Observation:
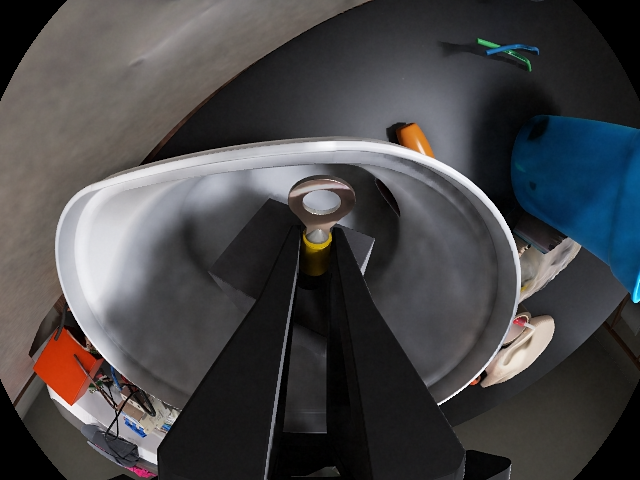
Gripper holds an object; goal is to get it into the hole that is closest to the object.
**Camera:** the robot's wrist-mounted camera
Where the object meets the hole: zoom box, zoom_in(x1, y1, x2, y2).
zoom_in(260, 140, 430, 310)
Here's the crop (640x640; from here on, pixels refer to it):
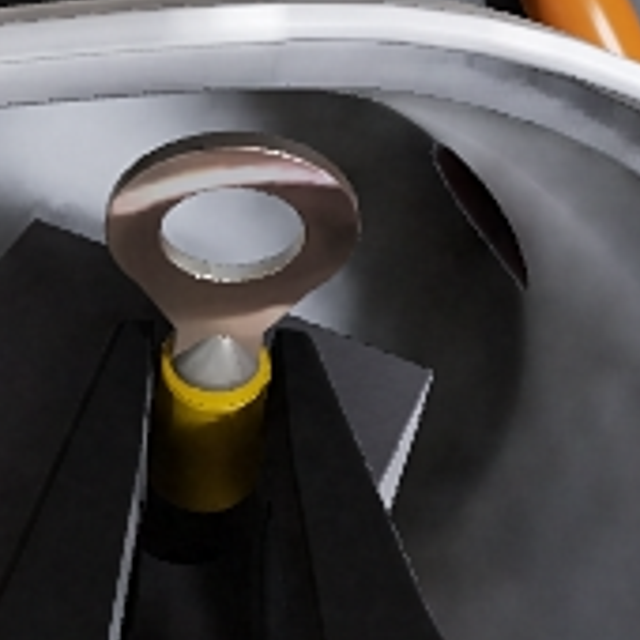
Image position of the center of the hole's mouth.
(188, 499)
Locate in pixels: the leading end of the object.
(202, 457)
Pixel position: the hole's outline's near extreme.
(192, 564)
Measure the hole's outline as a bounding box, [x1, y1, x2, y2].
[118, 440, 259, 564]
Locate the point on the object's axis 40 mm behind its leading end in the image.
(236, 191)
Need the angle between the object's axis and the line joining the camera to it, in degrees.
25°
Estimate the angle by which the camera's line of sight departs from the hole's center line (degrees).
28°
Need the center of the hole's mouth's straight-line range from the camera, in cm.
9.7 cm
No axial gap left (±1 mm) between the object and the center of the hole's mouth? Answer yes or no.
No
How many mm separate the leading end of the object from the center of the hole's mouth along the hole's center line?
6.4 mm
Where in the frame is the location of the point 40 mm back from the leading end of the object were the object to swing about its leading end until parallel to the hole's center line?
(189, 149)
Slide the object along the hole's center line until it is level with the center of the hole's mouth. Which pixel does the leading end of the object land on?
(204, 488)
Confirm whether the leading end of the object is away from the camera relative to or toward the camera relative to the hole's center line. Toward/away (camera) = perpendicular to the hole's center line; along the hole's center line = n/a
Away
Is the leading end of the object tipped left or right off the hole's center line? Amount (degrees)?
Left, 4°
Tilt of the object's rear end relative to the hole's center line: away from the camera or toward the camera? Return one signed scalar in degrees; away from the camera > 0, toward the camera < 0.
-6
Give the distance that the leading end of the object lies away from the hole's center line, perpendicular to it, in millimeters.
2.2 mm
